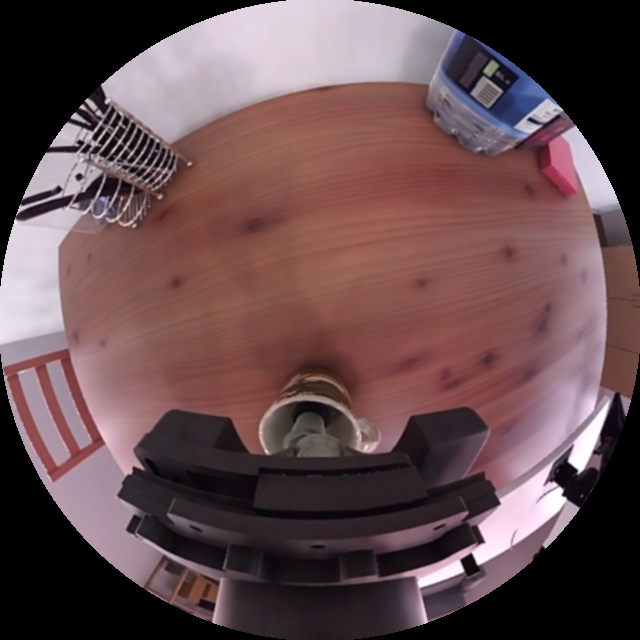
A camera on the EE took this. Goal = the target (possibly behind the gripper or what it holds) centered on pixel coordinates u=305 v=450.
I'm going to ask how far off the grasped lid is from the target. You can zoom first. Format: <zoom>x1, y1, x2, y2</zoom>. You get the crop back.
<zoom>280, 410, 390, 520</zoom>
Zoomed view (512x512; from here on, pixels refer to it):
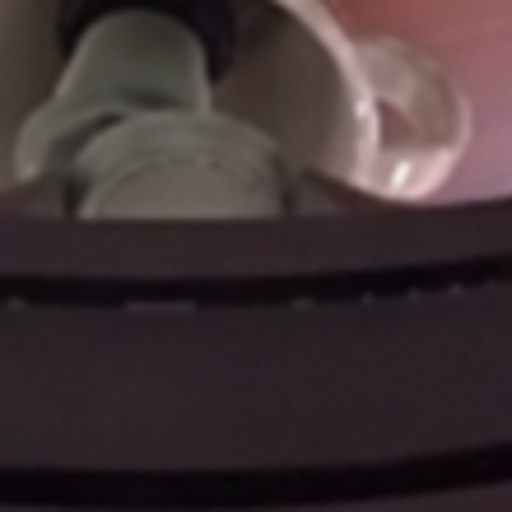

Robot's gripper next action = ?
Swing the grasped lid's rear end 3° left and 10° away from the camera, pivoting on its leading end. Move the grasped lid 9.8 mm left and 3.7 mm away from the camera. Then slide it straight on.
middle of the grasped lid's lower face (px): (181, 209)
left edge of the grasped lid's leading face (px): (61, 197)
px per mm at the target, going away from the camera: 4.5
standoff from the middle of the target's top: 7.9 mm
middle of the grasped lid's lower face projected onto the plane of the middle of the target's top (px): (184, 177)
